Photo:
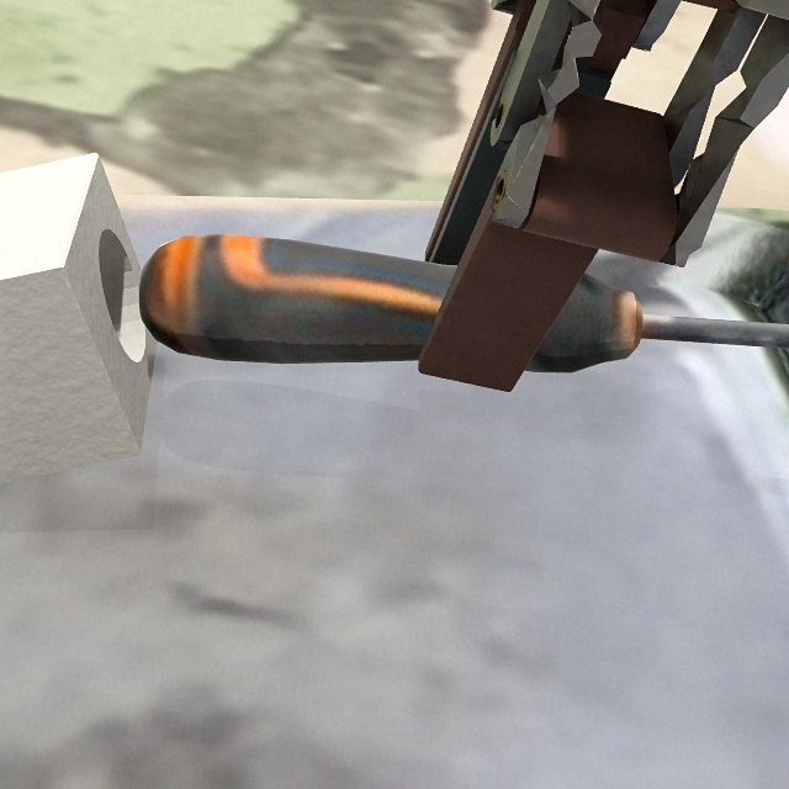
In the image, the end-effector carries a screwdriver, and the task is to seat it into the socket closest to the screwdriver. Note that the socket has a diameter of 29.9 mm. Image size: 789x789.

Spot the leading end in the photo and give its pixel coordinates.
(142, 291)

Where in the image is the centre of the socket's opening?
(123, 295)

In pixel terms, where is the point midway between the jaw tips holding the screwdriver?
(470, 310)

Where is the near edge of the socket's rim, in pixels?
(105, 299)

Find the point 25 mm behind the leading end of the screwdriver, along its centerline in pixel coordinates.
(254, 299)

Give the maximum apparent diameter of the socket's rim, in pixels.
137

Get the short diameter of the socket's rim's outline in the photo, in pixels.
35

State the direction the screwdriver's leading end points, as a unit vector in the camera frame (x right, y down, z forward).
[-1.00, -0.07, 0.00]

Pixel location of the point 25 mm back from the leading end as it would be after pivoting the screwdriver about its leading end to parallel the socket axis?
(252, 268)

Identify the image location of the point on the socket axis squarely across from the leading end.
(142, 291)

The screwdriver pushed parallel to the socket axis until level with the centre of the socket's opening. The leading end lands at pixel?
(123, 295)

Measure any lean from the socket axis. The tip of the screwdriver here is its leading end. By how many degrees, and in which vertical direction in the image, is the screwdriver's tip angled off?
15.5° up

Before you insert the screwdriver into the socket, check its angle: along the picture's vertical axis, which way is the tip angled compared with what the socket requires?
Up
